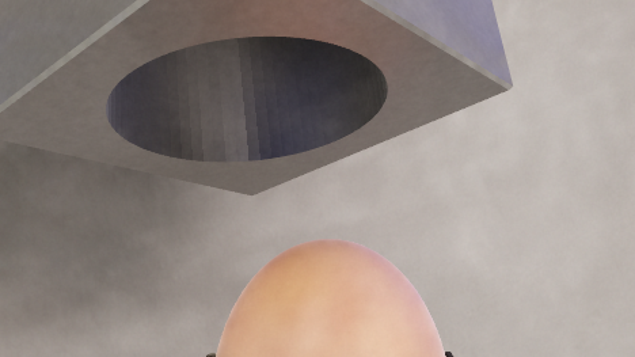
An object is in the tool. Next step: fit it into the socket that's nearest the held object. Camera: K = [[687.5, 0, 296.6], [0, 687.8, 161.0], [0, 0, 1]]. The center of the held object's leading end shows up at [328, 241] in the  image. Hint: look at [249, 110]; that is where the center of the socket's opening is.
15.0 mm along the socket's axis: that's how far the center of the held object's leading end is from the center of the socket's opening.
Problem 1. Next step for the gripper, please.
Tilt the object's tail end 7 degrees right, pivoting on its leading end. Move the object 10.9 mm left and 30.3 mm closer to the camera. Then push it straight in.
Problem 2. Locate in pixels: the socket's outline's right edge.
[387, 94]
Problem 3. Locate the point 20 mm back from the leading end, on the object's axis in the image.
[329, 349]
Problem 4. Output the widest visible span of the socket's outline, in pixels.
282 px
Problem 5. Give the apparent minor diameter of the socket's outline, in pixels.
123 px
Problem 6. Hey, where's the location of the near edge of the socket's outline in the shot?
[233, 38]
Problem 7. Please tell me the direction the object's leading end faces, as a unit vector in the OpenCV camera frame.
[0.00, -0.93, 0.36]
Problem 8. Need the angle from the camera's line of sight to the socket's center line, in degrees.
65 degrees
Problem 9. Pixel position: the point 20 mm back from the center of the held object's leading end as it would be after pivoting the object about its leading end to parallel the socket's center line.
[342, 348]
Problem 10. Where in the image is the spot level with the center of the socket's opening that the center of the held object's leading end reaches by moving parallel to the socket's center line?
[318, 168]
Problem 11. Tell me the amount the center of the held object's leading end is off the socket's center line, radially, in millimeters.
32.2 mm
